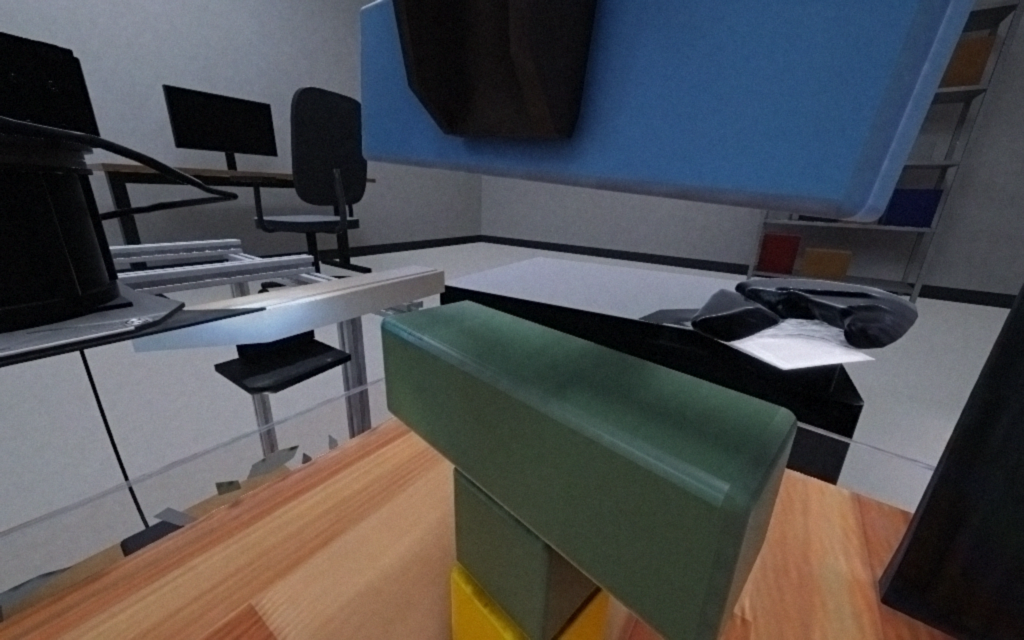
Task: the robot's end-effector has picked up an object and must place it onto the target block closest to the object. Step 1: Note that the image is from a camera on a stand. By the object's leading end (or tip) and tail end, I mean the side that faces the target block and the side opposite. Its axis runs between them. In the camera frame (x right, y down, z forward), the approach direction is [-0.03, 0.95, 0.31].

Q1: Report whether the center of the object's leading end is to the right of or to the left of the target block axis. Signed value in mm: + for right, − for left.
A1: -0.2
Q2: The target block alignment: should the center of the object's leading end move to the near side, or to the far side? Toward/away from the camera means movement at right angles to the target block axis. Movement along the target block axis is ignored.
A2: Far side
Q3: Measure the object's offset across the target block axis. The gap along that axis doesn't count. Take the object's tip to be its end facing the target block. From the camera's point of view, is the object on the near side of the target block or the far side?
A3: The near side.
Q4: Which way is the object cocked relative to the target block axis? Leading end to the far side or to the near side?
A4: Far side
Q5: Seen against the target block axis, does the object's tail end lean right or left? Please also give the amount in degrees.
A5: Right, 5°
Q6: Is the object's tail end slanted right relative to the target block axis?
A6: Yes
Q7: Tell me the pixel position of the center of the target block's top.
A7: (540, 351)
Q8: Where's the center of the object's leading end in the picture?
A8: (549, 183)
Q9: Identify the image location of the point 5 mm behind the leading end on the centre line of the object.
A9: (553, 153)
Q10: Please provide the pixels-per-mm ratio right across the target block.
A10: 4.8
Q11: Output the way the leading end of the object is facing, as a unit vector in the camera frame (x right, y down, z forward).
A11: [-0.11, 0.93, 0.34]
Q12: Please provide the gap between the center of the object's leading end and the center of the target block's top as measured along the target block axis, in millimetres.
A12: 33.3 mm
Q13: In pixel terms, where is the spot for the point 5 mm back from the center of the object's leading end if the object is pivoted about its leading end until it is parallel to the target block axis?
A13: (551, 153)
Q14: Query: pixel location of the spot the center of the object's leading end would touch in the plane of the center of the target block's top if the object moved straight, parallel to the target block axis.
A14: (539, 355)
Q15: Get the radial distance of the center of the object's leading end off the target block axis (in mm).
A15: 2.1 mm
